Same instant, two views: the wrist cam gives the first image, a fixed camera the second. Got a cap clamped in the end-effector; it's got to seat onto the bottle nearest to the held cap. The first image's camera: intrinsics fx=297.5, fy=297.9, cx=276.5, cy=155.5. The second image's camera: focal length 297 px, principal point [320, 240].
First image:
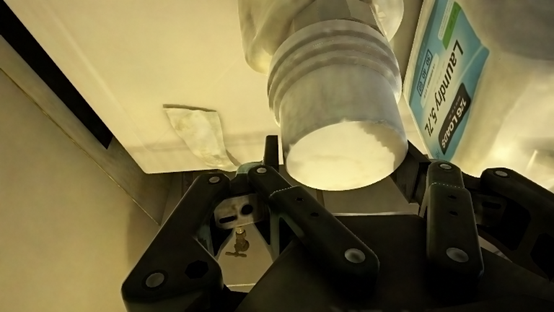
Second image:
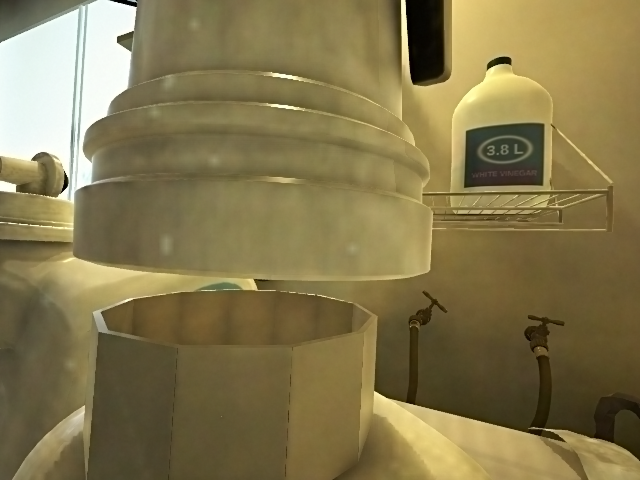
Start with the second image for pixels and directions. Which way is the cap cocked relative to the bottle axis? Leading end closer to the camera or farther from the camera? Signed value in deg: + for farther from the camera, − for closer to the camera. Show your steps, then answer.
Leading end at [266, 263]
50 mm back along its center line: [277, 62]
If it were straight, that would be at [276, 63]
The difference has a component of 1.5 px closer to the camera
At about 2.46 px/mm, that's 1.5 / 2.46 = 0.6 mm
Its rear end leans asin(0.6 / 50) = 1° that way, so its leading end points farther from the camera
So: 1
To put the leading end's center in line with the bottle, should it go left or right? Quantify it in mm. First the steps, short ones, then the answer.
Leading end at [266, 263], bottle at [249, 306]
Gap along the axis ≈ 11.3 mm
Pushed straight on, it lands at [263, 310]
Its miss has a component of 14.5 px right
Scale that way ≈ 4.08 px/mm
Offset = 14.5 / 4.08 = 3.6 mm
So: 3.6 mm left
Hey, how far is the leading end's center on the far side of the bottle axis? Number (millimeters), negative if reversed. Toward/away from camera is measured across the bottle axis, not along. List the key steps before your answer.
The second image: leading end at [266, 263], bottle at [249, 306]
The first image: leading end at [329, 77], bottle at [336, 67]
Let g be the gap along the axis, d the offset away from the second image's camera, and s the offset to the right in the second image
s ≈ 3.5 mm
In the second image it looks 10.1 mm out along the axis: 0.98 g + 0.19 d = 10.1
In the first image it looks 4.2 mm out along the axis: 0.62 g + 0.72 d + 0.3 s = 4.2
Solving: g = 11.4 mm, d = -5.4 mm
So: -5.4
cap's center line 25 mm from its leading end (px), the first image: [334, 105]
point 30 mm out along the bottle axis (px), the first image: [344, 100]
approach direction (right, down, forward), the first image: [-0.02, -0.80, 0.60]
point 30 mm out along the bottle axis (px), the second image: [255, 190]
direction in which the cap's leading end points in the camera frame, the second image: [-0.05, 1.00, -0.03]
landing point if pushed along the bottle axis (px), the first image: [327, 65]
